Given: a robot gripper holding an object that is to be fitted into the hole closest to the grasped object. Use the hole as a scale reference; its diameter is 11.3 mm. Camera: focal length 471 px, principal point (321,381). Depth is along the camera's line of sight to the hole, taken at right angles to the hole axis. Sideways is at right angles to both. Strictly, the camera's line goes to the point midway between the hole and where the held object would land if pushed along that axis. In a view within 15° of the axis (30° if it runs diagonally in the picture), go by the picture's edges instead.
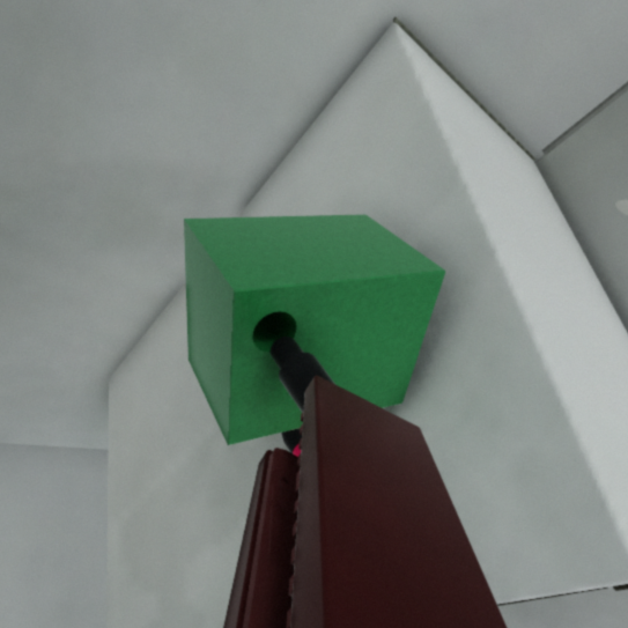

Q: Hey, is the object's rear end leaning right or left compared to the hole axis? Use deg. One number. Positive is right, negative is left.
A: 0

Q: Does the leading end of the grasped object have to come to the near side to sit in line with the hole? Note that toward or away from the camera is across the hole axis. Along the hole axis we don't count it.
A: yes

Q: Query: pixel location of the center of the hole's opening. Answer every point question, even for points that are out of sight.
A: (275,332)

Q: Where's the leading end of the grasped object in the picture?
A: (283,348)

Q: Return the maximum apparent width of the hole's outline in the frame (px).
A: 48

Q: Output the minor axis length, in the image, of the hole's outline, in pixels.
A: 37

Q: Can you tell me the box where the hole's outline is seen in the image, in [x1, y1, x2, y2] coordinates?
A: [252, 311, 296, 352]

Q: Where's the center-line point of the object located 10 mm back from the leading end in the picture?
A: (300,372)

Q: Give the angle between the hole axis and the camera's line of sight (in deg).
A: 40

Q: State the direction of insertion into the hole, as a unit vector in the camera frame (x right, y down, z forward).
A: [-0.45, -0.60, 0.67]

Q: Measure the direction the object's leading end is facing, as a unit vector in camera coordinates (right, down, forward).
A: [-0.44, -0.59, 0.67]

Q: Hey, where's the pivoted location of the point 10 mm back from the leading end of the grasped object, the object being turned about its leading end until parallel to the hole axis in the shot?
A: (300,372)

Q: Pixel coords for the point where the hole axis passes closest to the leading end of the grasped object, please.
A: (278,337)

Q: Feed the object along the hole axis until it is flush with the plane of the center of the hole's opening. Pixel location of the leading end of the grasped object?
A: (279,344)
